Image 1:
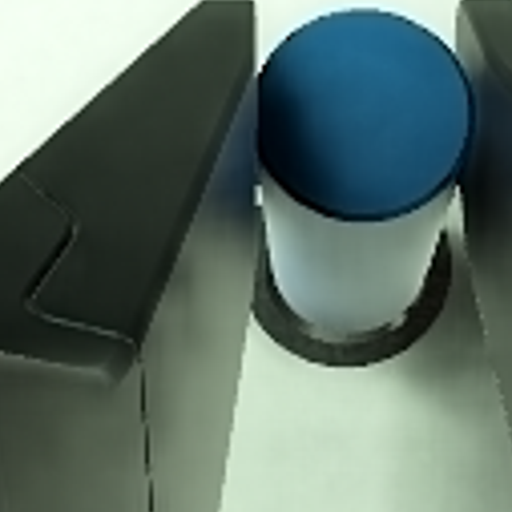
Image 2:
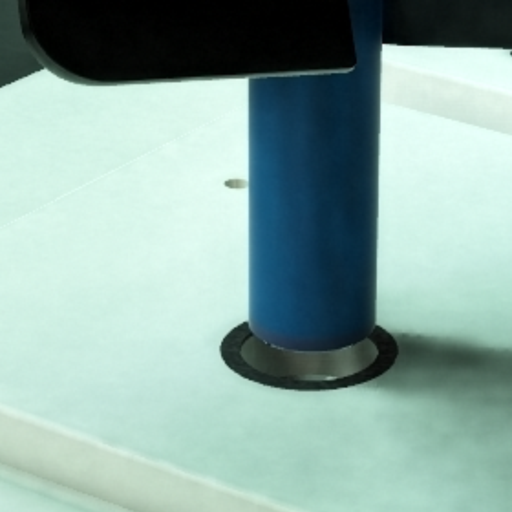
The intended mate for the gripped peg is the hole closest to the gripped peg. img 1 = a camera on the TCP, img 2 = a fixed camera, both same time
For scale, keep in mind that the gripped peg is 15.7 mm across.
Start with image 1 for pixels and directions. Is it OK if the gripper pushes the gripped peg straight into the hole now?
Yes. It's lined up and straight, so push it straight in.

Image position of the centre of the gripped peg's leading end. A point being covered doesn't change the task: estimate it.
(349, 257)

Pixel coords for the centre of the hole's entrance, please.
(345, 263)

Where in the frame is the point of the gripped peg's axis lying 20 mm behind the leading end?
(353, 211)

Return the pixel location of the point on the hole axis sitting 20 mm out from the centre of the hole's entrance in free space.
(351, 214)

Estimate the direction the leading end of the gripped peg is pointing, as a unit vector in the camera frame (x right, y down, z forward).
[0.03, 0.45, 0.89]

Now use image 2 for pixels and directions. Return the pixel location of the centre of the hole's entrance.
(309, 348)

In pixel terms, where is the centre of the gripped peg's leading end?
(312, 325)

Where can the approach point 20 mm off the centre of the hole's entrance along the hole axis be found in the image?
(311, 201)

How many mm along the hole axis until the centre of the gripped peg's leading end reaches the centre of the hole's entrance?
3.3 mm

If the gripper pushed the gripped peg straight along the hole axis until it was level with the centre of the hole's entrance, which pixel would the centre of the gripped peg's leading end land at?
(311, 349)

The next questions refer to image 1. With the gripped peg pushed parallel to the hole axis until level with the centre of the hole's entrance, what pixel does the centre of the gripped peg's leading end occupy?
(348, 265)

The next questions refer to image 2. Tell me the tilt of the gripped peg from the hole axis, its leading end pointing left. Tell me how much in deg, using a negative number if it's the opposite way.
-0.3
